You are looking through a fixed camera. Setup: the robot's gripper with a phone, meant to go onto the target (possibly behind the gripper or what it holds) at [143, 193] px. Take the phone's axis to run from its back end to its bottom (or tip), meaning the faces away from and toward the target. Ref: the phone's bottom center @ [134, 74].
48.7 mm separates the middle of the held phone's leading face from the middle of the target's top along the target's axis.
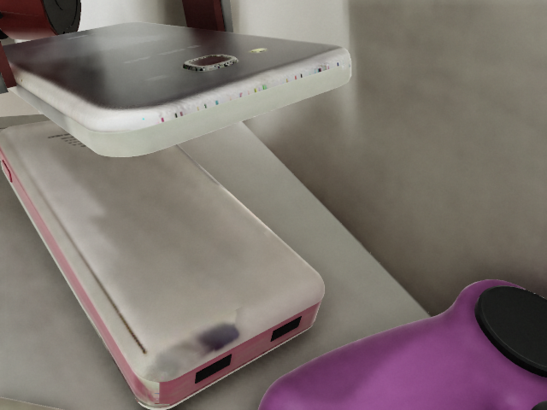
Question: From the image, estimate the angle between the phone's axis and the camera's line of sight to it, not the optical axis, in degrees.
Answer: 78.3 degrees
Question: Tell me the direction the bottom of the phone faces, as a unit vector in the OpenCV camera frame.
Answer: [0.10, 0.86, 0.50]
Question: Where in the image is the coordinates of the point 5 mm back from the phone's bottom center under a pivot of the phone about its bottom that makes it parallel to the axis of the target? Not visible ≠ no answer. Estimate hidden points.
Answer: [134, 60]
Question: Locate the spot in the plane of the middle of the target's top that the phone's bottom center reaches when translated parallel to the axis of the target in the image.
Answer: [136, 190]
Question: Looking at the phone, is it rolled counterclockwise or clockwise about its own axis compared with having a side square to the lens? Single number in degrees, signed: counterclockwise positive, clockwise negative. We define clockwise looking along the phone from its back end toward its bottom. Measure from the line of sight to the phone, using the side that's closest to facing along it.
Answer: 20.8
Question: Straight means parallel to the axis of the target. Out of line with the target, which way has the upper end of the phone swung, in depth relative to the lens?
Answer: Away from the lens
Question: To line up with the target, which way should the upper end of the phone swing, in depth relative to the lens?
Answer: Toward the lens
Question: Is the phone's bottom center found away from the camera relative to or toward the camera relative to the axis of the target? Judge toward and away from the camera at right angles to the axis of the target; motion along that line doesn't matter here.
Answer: away
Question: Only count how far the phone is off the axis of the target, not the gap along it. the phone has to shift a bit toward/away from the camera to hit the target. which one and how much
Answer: toward, 2.1 mm
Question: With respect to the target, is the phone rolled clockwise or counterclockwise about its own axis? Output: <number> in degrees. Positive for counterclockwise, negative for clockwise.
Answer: -0.3
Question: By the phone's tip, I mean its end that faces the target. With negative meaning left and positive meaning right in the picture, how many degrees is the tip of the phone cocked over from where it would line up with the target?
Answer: 13.3°
